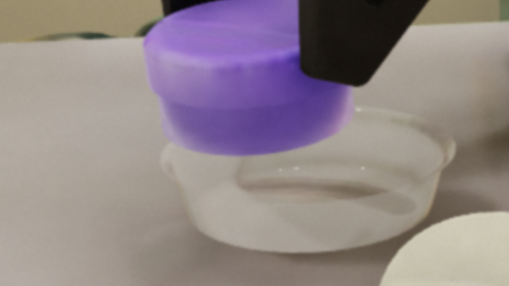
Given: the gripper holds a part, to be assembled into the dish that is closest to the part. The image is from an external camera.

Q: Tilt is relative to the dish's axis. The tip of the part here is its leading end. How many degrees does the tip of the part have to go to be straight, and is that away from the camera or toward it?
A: 4°, toward the camera
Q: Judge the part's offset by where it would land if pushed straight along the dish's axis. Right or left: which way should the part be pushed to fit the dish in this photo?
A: It should be pushed to the right.
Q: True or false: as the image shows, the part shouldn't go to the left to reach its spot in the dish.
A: True
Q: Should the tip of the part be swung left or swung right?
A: It should be swung left.
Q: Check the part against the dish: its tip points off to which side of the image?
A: Right
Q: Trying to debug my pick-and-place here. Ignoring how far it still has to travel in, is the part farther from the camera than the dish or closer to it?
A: Closer
